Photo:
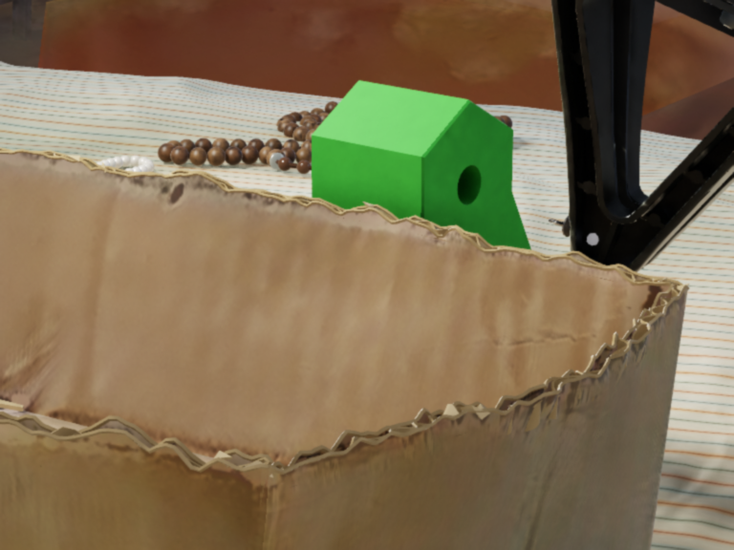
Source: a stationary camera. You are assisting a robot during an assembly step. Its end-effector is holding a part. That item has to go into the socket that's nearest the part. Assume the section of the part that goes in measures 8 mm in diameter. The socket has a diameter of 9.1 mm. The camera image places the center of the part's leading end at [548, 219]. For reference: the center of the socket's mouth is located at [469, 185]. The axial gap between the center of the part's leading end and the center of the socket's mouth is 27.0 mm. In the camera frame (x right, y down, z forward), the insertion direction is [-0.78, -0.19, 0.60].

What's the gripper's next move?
Tilt the part's back end 4.1° up in the image, pivoting on its leading end. Shift the part 4 mm up in the image and 7 mm away from the camera. Then push it straight in.
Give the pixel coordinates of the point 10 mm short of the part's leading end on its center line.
[587, 231]
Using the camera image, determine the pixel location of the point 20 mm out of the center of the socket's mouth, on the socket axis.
[542, 199]
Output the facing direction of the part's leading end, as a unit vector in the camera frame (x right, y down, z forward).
[-0.77, -0.26, 0.58]
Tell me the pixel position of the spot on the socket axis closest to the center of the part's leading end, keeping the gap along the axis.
[569, 205]
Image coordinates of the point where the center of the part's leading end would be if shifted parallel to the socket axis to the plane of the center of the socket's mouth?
[448, 198]
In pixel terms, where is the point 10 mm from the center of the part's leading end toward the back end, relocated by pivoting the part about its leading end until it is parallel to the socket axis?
[587, 228]
